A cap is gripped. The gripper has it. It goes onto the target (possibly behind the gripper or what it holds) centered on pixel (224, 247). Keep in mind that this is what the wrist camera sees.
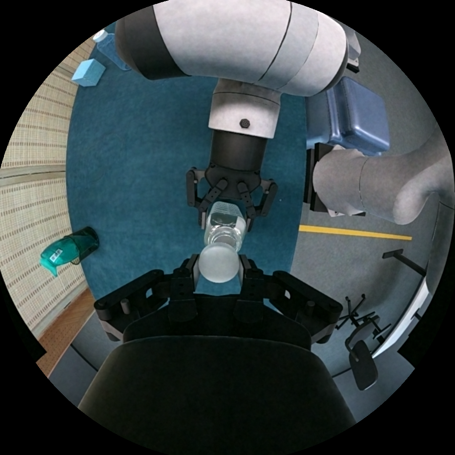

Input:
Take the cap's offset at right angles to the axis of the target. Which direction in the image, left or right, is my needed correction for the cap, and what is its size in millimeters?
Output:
Right, 6.3 mm
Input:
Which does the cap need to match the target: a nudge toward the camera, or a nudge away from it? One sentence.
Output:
It needs a nudge away from the camera.
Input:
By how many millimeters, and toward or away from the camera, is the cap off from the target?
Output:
3.2 mm toward the camera.
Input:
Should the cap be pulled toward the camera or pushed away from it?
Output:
pushed
